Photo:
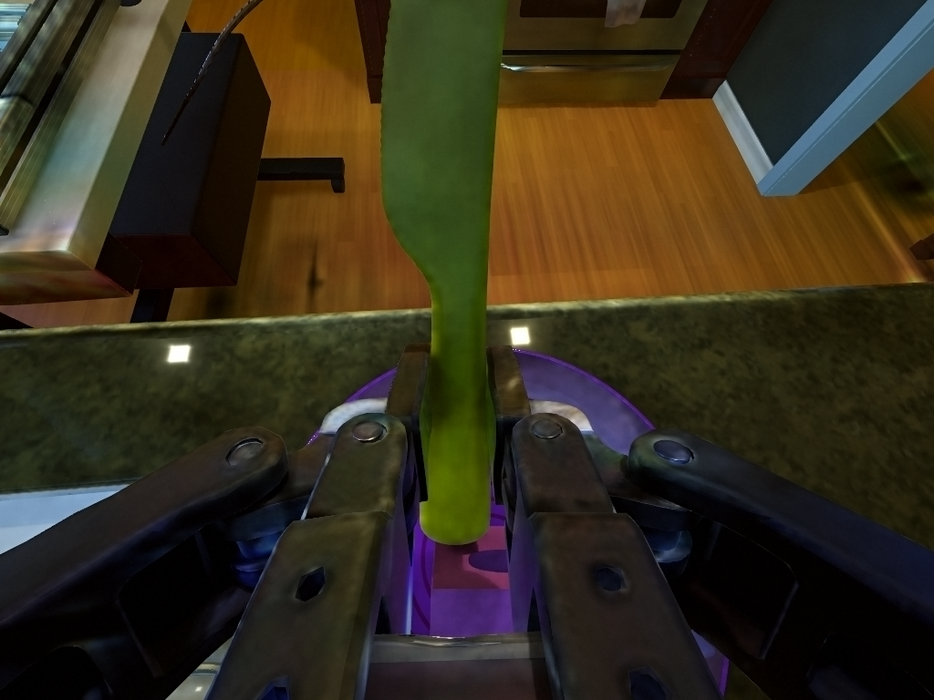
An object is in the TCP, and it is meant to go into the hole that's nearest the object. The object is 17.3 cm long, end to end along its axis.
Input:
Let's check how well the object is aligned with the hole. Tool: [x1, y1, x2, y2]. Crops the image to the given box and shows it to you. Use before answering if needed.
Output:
[280, 320, 570, 610]
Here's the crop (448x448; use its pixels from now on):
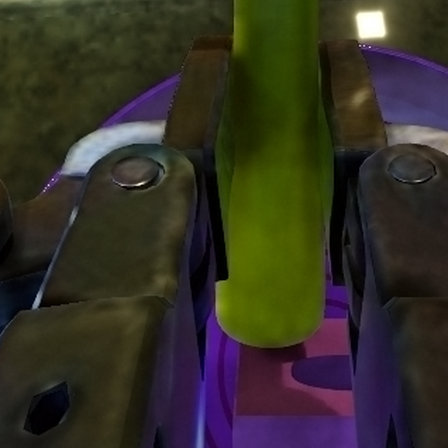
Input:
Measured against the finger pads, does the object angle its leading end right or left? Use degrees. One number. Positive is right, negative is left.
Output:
-2
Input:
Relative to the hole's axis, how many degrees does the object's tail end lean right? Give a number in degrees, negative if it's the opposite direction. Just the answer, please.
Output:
1
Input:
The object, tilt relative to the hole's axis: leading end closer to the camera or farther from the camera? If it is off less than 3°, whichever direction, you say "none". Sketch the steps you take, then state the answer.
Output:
If it were straight, the object would be seen about 55° from end-on
It's seen about 35° from end-on
Its tail end leans 55 - 35 = 20° closer to the camera, so its leading end points farther from the camera
=> Farther
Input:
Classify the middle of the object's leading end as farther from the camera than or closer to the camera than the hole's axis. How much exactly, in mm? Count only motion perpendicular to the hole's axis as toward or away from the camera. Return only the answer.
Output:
2.4 mm farther
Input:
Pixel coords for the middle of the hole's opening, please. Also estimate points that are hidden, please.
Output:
[349, 372]
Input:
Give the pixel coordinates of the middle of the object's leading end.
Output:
[269, 341]
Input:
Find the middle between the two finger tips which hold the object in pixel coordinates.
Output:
[272, 88]
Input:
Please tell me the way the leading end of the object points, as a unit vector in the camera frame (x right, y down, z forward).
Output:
[-0.03, 0.88, 0.48]
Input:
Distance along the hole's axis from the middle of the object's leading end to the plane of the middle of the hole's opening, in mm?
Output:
4.3 mm
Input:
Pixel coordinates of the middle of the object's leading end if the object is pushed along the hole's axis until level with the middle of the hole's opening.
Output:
[269, 359]
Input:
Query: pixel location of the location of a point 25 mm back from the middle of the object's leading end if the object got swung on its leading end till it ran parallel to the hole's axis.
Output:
[273, 235]
